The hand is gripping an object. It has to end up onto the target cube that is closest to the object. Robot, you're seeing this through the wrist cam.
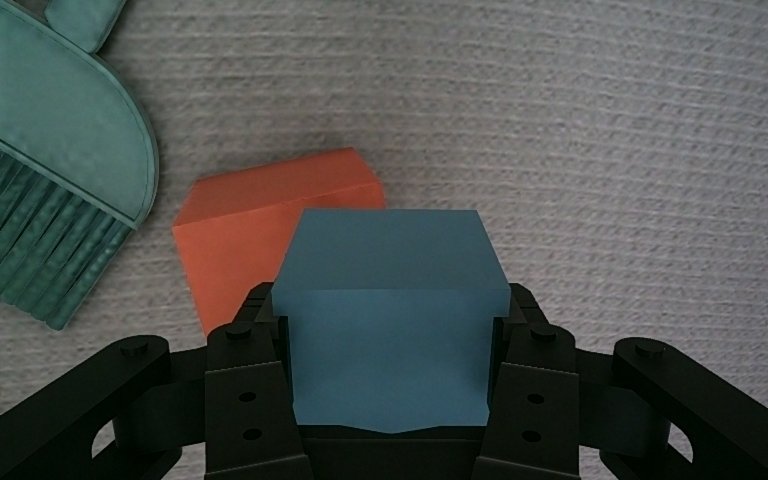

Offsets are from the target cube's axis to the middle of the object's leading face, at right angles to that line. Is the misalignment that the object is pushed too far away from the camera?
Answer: No

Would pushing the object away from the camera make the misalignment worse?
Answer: No

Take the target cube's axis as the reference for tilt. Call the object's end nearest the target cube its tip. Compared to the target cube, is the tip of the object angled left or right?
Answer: Right.

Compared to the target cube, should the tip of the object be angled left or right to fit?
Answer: Left.

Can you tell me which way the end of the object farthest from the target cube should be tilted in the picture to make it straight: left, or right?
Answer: Right

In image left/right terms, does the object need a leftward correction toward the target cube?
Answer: Yes

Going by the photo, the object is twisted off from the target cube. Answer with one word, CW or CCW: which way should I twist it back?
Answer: CCW

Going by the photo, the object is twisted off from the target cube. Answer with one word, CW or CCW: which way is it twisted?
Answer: CW
